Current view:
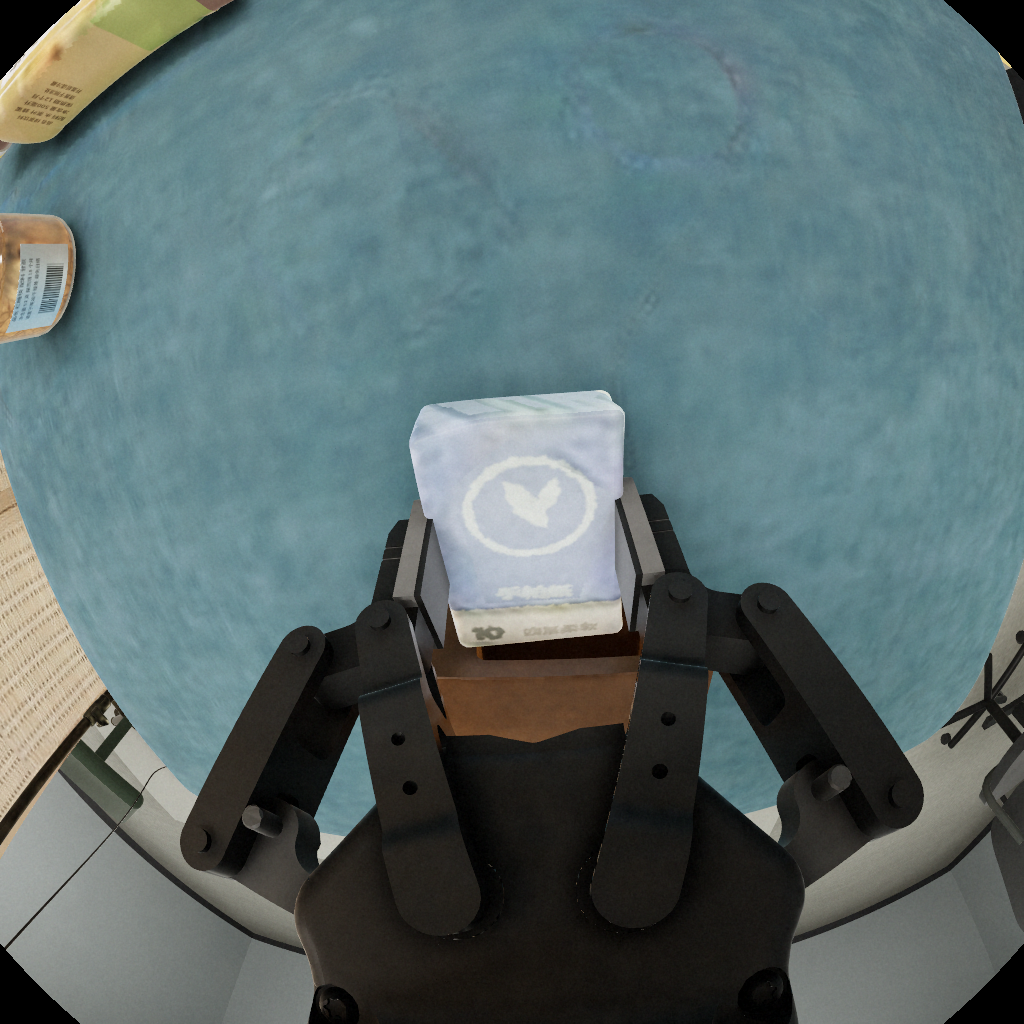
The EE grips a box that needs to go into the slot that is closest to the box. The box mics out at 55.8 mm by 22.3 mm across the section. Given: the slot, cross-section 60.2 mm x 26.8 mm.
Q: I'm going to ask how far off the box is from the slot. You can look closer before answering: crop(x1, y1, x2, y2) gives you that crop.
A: crop(340, 370, 710, 740)
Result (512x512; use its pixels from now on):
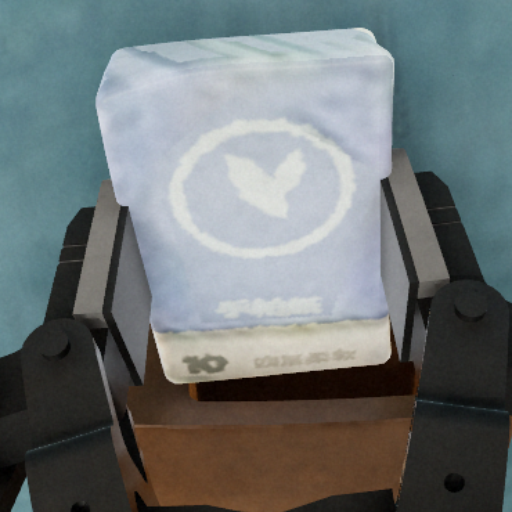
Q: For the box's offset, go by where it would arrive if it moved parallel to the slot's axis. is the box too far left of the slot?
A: yes
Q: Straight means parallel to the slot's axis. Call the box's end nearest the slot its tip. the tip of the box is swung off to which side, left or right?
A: right
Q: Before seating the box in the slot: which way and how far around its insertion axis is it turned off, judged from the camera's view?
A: counterclockwise 2°
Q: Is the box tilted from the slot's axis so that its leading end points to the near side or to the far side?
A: far side
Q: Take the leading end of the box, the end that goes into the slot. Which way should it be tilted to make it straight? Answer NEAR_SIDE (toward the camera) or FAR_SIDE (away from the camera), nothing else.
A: NEAR_SIDE
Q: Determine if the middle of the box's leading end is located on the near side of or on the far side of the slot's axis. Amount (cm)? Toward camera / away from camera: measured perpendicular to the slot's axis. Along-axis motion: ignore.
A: 0.22 cm to the far side
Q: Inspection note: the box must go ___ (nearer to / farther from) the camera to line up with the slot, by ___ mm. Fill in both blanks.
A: Nearer to, 2.2 mm
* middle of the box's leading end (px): (274, 348)
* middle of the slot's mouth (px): (307, 365)
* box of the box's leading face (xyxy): [167, 324, 386, 387]
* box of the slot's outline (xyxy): [188, 330, 433, 401]
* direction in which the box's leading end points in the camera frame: [0.12, 0.85, 0.51]
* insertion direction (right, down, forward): [0.06, 0.92, 0.38]
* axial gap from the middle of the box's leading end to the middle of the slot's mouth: 0.39 cm
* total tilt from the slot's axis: 9°
